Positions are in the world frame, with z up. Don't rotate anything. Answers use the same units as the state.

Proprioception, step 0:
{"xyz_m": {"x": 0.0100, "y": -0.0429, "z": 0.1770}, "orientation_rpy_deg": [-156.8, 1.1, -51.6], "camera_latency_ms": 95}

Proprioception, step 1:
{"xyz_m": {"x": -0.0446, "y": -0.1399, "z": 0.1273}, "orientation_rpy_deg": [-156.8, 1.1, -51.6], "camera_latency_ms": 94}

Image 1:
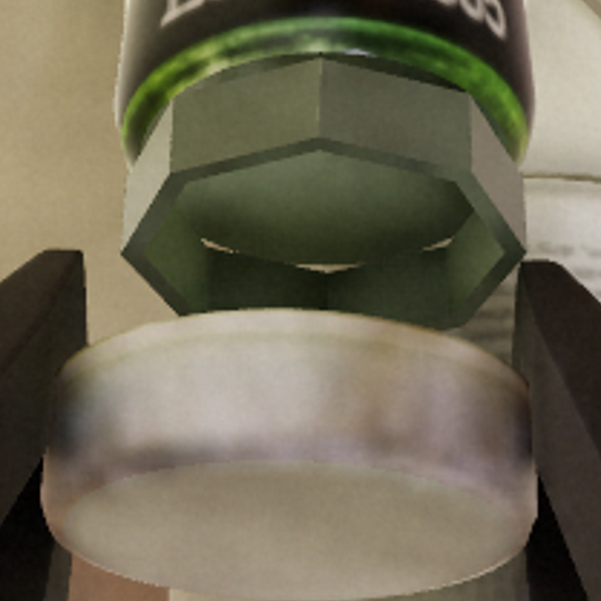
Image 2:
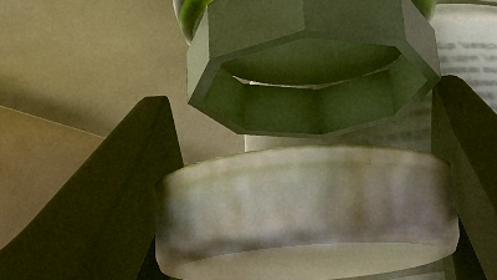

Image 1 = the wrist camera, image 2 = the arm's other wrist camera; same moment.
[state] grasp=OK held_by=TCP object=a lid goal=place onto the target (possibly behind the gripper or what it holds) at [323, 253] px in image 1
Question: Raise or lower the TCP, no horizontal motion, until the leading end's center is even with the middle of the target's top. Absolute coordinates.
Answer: {"x": -0.0446, "y": -0.1399, "z": 0.1192}
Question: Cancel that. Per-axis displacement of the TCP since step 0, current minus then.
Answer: {"x": -0.0546, "y": -0.0970, "z": -0.0497}
